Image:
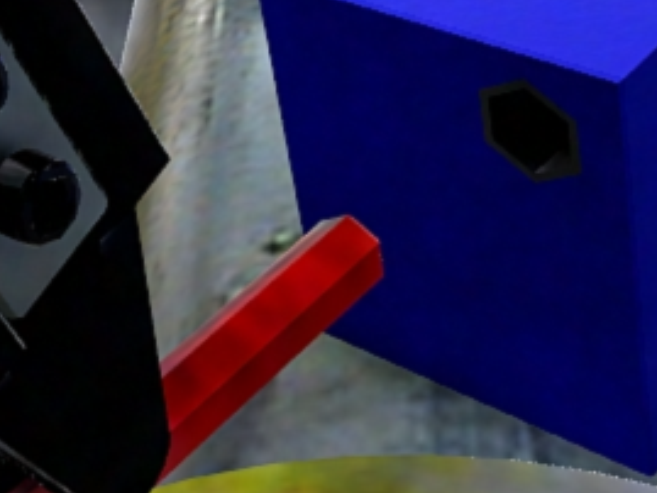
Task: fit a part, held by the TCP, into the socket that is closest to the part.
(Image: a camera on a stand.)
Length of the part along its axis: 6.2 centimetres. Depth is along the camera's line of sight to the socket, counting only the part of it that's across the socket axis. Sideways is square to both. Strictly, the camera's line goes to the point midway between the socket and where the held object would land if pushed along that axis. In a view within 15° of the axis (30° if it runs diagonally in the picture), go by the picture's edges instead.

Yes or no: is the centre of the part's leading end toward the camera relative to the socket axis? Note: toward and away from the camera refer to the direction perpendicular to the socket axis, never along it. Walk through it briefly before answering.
Leading end at [356, 244], socket at [529, 131]
Gap along the axis ≈ 15.0 mm
Pushed straight in, it lands at [460, 151]
Its miss has a component of 64.3 px away from the camera
Scale that way ≈ 7.3 px/mm
Offset = 64.3 / 7.3 = 8.8 mm
Final answer: No
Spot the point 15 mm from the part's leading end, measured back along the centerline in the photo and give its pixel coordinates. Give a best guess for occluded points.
[243, 345]
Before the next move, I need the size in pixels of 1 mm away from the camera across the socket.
7.6
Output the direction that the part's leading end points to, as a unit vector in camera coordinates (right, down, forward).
[0.66, -0.48, 0.58]
